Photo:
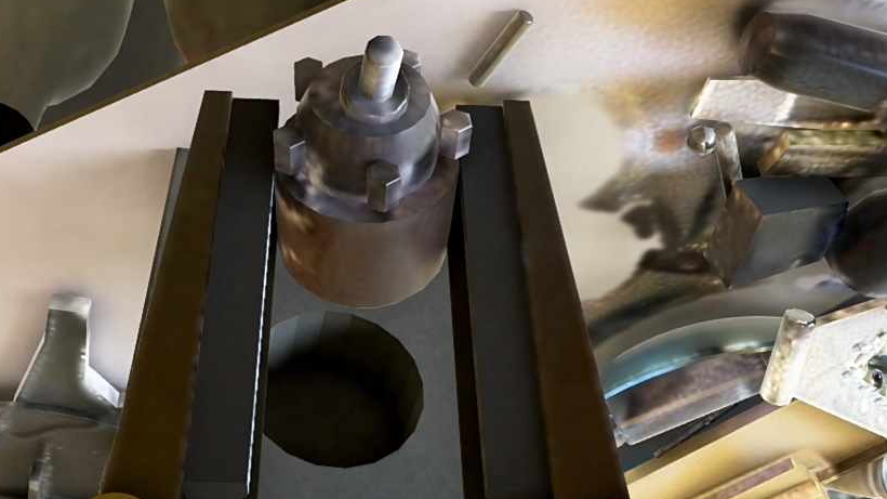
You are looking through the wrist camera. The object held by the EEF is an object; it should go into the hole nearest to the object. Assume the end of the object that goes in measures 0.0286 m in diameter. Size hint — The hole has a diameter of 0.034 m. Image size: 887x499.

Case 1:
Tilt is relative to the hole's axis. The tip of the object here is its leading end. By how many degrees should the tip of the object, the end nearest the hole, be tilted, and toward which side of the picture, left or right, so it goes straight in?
8° to the left
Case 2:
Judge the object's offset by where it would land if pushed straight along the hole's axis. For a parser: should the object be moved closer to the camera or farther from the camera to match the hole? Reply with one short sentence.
It should be moved closer to the camera.
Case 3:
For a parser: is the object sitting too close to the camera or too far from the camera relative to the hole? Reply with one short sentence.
It is too far from the camera.
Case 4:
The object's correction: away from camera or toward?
Toward the camera.
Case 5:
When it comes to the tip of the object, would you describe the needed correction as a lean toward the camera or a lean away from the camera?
Toward
